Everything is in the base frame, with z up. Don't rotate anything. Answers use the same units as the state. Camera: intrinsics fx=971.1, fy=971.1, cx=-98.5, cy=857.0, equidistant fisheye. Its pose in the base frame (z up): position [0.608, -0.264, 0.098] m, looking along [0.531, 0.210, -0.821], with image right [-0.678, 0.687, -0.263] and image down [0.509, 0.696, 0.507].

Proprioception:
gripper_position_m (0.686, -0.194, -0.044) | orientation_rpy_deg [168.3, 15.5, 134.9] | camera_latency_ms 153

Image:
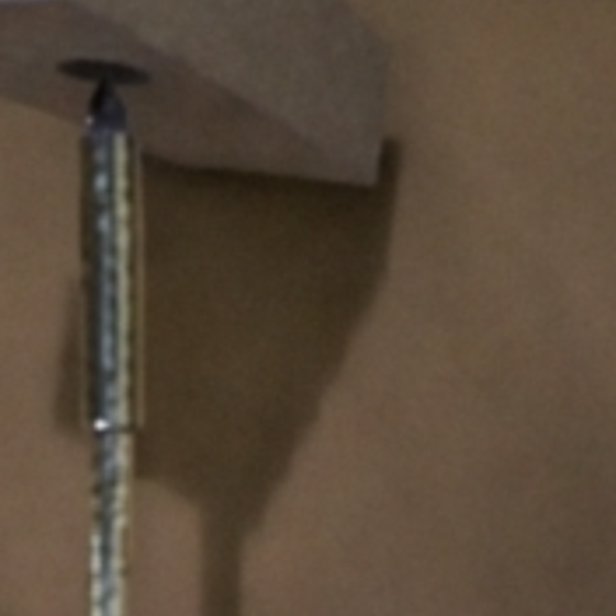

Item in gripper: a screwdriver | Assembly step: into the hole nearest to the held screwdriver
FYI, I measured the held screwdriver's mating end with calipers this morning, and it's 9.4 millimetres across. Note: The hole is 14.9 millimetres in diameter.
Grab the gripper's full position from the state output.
(0.686, -0.194, -0.044)
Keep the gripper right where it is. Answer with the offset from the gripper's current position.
(0.000, 0.000, 0.000)
